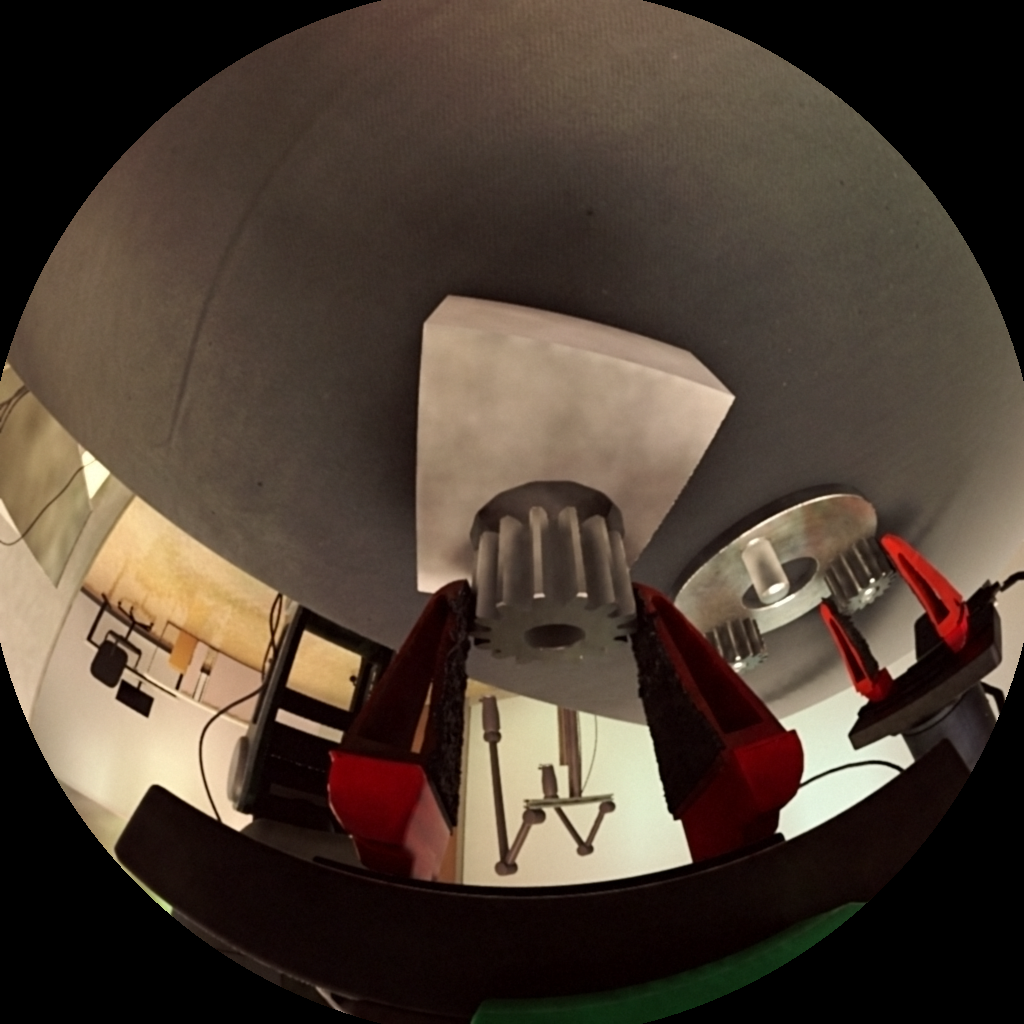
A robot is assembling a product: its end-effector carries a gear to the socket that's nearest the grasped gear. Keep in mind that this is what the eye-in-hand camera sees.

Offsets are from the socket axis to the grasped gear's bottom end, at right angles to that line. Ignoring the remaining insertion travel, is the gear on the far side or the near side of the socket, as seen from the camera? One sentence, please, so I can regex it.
It is on the far side.
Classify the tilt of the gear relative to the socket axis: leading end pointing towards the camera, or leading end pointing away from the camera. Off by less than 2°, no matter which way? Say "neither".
neither
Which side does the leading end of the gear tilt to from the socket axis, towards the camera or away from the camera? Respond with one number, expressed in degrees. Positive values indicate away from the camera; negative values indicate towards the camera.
-1
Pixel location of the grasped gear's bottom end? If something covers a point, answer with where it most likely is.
[549, 557]
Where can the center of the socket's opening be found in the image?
[548, 539]
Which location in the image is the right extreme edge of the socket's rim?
[624, 533]
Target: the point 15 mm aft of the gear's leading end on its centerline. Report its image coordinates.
[551, 602]
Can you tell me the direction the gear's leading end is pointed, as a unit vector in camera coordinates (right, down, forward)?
[0.02, -0.72, 0.69]
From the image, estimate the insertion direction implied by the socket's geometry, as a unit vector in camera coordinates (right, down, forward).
[0.01, -0.71, 0.71]
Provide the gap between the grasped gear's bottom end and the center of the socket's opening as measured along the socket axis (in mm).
2.6
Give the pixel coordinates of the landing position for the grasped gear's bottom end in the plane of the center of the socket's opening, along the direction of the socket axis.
[548, 549]
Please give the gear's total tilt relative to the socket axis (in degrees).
1
